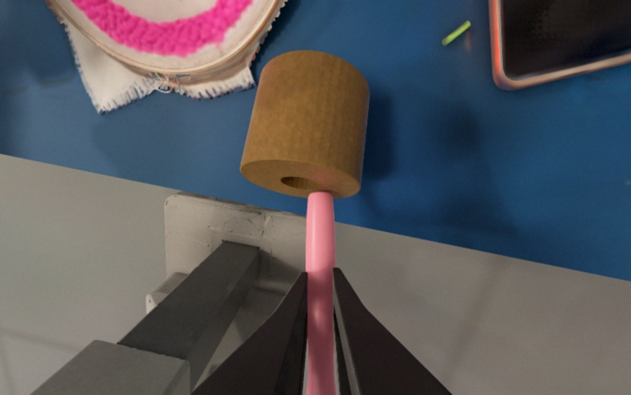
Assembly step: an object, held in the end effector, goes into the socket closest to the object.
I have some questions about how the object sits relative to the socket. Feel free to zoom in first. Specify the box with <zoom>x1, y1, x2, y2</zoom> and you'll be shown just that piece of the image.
<zoom>250, 130, 420, 300</zoom>
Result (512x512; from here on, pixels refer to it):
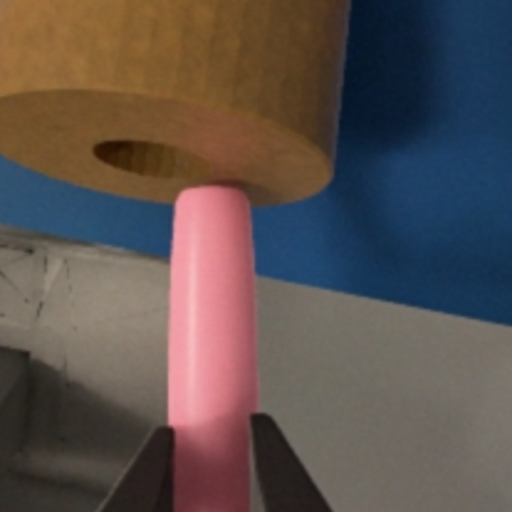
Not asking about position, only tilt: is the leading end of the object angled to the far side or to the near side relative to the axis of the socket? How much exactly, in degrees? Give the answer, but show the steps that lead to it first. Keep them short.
If it were straight, the object would be seen about 76° from end-on
It's seen about 76° from end-on
Its back end leans 76 - 76 = 0°
=> 0°
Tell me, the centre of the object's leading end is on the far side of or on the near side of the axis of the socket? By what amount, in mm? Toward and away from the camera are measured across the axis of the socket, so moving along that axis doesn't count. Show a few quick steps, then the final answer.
Leading end at (212, 194), socket at (152, 160)
Gap along the axis ≈ 2.7 mm
Pushed straight in, it lands at (214, 178)
Its miss has a component of 8.3 px to the far side
Scale that way ≈ 1.76 px/mm
Offset = 8.3 / 1.76 = 4.7 mm
=> Far side, 4.7 mm
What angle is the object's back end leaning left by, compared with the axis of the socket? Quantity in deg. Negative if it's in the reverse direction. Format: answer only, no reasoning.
-8
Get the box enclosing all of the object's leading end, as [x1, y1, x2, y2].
[175, 185, 249, 203]
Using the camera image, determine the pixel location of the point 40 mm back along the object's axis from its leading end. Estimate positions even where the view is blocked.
(213, 459)
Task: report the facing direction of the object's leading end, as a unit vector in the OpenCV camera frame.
[0.00, -0.97, 0.23]
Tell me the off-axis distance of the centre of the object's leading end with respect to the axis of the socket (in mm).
11.1 mm
